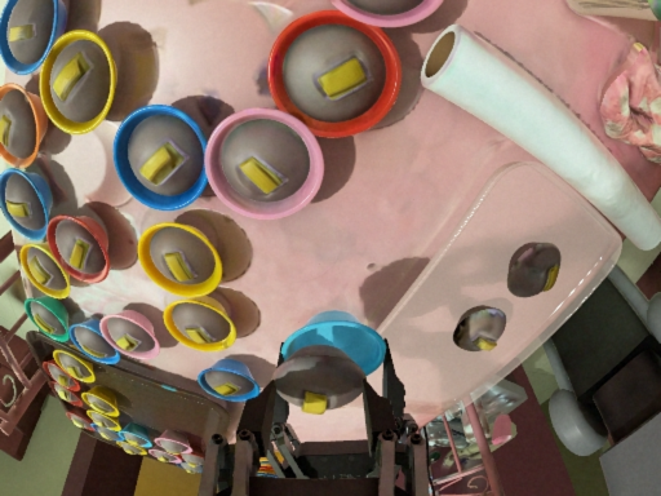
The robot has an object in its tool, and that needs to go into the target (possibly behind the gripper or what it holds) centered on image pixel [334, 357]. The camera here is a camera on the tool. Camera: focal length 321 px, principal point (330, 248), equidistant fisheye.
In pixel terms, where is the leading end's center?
(320, 361)
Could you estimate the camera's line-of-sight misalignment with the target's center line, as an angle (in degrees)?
54.5
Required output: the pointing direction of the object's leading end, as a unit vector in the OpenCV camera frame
[-0.01, -0.55, 0.83]
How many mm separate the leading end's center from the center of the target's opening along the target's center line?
7.3 mm
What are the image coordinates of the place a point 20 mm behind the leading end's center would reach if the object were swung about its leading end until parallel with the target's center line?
(320, 386)
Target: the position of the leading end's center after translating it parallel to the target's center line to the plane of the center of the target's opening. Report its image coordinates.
(320, 353)
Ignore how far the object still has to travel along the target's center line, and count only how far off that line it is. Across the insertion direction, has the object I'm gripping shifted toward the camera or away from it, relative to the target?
It has shifted toward the camera.
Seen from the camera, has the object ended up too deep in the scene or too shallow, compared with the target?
Too shallow
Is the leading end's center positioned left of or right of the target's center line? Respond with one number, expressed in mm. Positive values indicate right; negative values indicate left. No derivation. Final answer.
-10.3
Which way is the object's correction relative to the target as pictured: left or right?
Right
